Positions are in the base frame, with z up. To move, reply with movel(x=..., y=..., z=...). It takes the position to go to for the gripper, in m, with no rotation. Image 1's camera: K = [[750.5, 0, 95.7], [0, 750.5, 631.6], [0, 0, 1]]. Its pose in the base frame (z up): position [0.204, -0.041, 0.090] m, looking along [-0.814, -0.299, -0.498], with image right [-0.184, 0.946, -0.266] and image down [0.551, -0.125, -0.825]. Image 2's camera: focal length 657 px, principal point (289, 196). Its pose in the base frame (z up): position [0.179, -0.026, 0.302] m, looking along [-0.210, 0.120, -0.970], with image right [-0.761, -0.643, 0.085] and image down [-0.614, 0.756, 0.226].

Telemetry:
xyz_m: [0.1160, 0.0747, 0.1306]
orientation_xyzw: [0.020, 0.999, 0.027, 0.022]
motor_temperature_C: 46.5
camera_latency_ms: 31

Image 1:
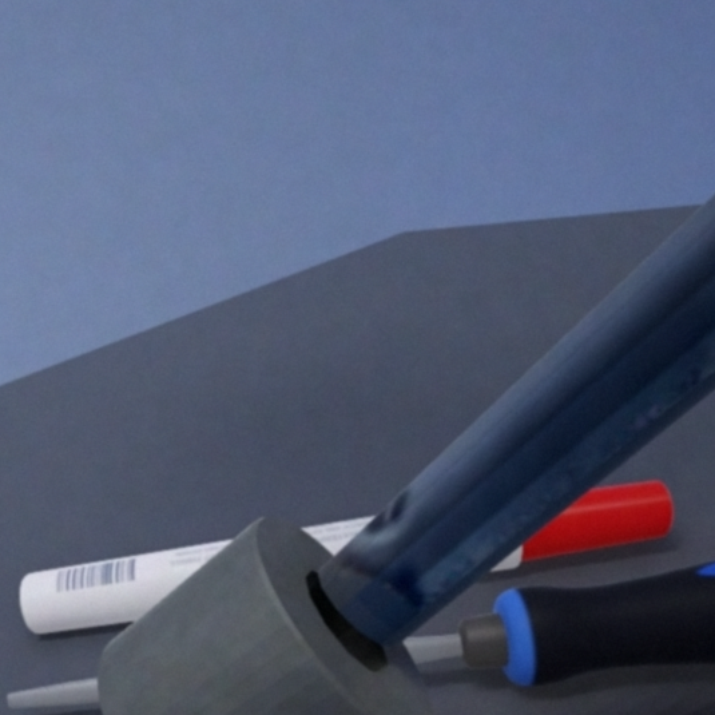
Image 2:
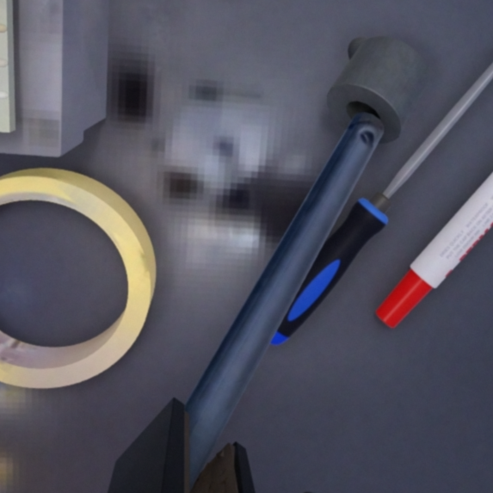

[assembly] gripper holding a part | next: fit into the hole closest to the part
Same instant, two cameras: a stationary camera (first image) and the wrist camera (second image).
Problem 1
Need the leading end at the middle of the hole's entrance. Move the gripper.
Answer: movel(x=0.1206, y=0.0730, z=0.1313)
